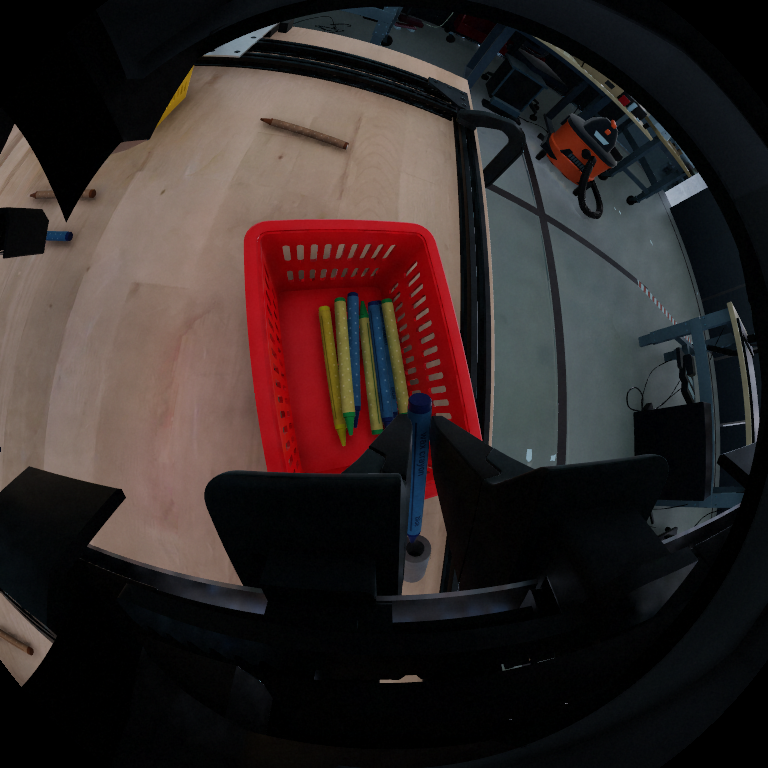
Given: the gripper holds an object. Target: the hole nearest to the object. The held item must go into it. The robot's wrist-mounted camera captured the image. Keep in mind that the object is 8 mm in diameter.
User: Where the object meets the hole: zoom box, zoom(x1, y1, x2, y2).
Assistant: zoom(370, 480, 470, 580)
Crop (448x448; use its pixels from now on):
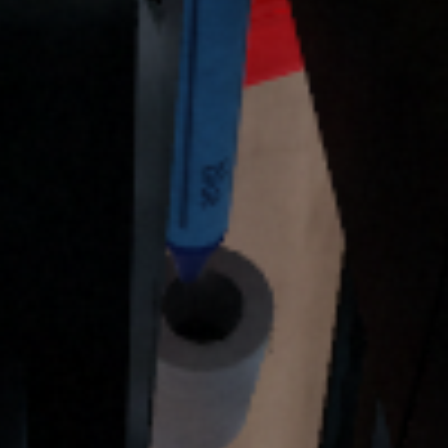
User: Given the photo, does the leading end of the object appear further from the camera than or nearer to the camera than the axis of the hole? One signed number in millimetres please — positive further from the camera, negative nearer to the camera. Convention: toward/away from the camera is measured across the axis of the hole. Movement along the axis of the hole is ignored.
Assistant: +3
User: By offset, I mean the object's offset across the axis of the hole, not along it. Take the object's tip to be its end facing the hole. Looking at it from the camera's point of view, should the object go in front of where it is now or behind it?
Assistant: front
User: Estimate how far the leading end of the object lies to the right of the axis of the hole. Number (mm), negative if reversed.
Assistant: -2
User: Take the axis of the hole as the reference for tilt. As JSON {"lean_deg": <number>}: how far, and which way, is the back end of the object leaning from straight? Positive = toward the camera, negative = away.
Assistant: {"lean_deg": -6}
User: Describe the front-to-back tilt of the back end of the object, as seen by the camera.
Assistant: Leaning away from the camera
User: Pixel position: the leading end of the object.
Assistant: (188, 277)
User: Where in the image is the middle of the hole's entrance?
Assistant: (203, 306)
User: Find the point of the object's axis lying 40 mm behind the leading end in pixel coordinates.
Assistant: (202, 77)
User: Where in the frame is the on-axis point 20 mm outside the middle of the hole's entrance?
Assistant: (213, 238)
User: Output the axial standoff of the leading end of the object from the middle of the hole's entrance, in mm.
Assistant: 2 mm
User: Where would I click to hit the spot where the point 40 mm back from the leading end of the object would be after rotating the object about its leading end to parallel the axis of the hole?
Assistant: (207, 116)
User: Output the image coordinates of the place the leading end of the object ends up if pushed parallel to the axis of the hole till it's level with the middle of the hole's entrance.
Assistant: (187, 282)
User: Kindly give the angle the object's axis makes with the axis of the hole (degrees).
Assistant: 6°
